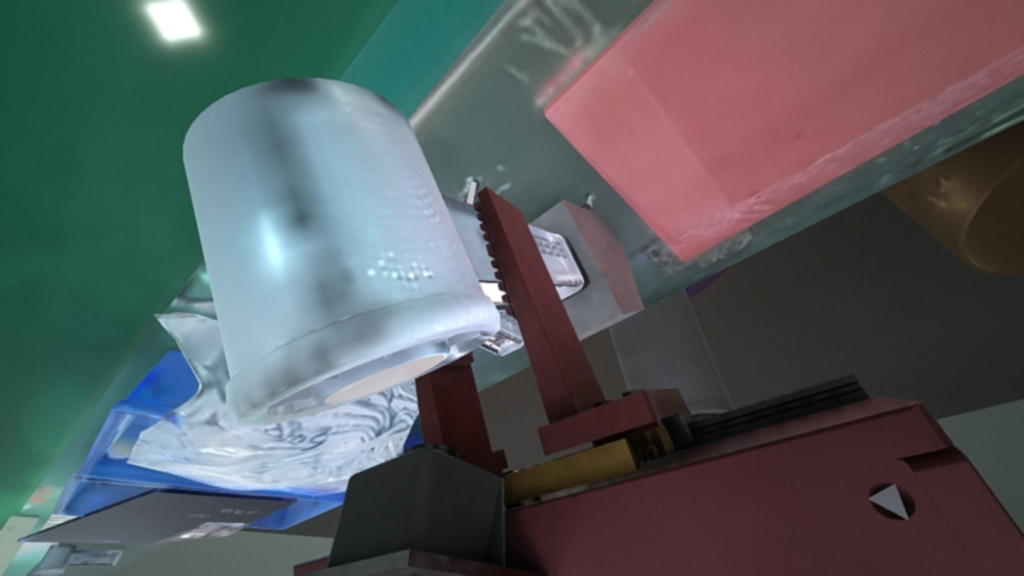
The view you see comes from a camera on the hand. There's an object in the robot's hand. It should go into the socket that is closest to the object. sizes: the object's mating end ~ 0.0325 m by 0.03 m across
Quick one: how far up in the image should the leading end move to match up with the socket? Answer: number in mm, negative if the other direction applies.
0

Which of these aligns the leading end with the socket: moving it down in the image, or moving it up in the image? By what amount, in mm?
0 mm

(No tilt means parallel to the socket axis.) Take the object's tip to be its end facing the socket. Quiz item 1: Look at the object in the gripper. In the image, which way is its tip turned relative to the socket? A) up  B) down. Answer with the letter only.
B

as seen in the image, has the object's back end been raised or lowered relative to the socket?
it's been raised.

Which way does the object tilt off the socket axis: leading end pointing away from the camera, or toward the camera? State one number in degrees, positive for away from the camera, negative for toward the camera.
3.9

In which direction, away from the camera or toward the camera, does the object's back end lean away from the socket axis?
Toward

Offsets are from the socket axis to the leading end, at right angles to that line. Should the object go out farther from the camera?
Yes

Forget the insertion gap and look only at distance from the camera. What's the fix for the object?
Move it away from the camera.
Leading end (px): [549, 271]
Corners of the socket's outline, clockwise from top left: [522, 259], [564, 230], [592, 284], [546, 310]
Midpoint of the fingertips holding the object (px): [460, 234]
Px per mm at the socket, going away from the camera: 1.6
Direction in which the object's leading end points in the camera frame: [0.48, 0.01, 0.88]
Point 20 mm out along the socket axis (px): [538, 270]
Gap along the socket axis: 11 mm
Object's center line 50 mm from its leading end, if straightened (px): [494, 269]
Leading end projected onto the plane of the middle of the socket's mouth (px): [559, 272]
